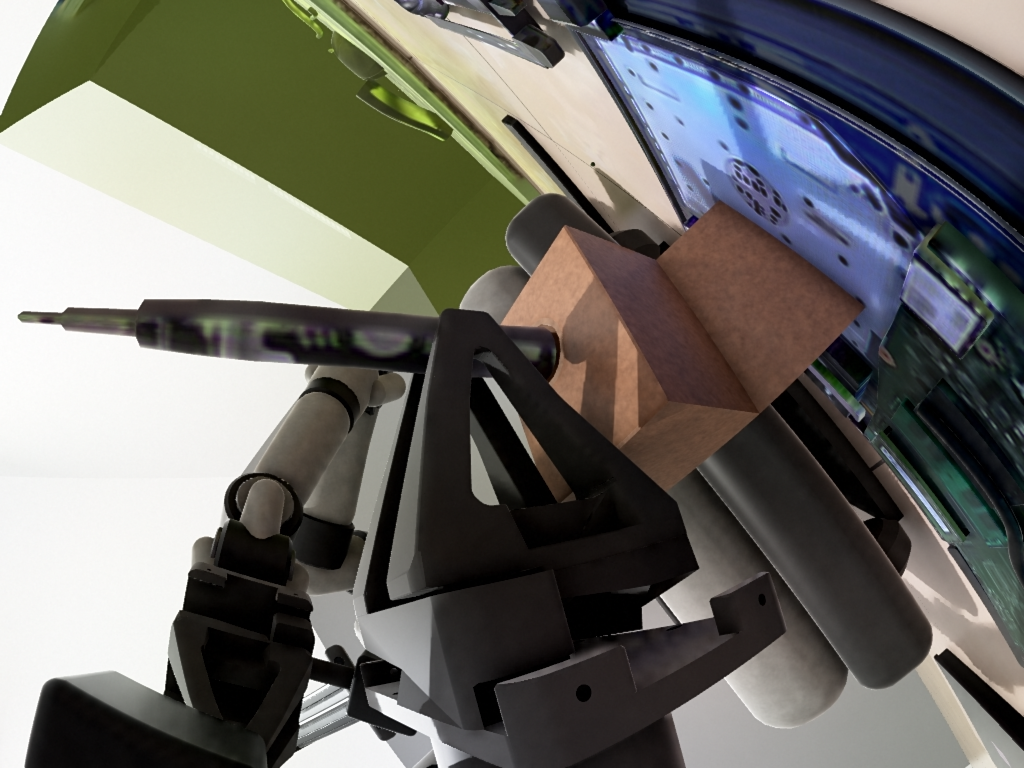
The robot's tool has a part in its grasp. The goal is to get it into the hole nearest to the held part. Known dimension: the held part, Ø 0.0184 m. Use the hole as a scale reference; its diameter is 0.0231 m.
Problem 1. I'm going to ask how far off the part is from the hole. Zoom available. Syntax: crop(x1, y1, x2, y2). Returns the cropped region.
crop(340, 230, 650, 540)
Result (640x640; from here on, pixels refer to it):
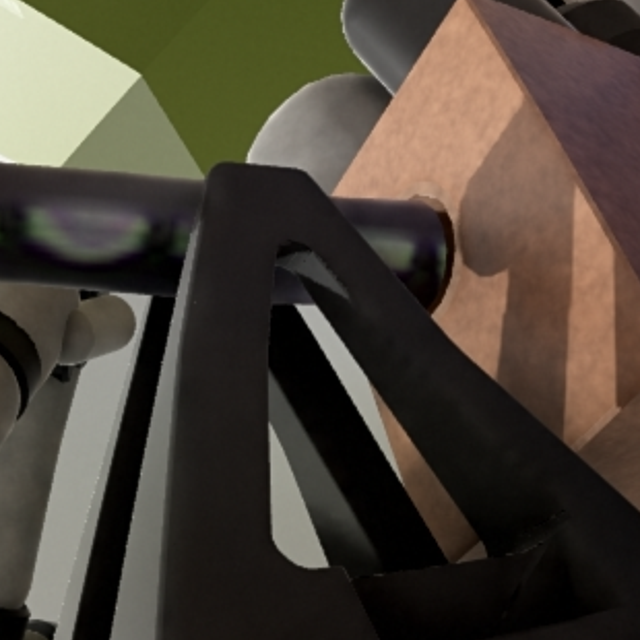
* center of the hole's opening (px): x=413, y=260
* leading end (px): x=418, y=259
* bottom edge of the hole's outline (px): x=402, y=327
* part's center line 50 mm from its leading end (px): x=109, y=231
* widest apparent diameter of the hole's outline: 135 px
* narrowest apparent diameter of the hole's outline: 76 px
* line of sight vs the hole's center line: 56°
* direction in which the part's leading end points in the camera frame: [0.85, 0.05, 0.53]
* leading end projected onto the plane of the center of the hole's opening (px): x=460, y=267
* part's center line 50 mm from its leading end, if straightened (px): x=110, y=208
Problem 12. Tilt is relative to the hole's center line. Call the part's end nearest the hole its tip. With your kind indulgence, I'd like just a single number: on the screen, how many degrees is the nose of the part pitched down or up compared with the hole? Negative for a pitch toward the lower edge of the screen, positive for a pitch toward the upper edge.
+3°
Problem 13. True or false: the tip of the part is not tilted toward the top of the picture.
False
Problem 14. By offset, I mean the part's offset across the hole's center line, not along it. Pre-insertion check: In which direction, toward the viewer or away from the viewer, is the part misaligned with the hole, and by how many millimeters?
Toward the viewer, 13.5 mm
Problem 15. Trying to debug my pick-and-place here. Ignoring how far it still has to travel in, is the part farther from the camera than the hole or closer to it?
Closer
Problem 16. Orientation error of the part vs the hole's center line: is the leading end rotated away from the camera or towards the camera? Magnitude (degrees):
away, 1°
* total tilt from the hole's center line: 4°
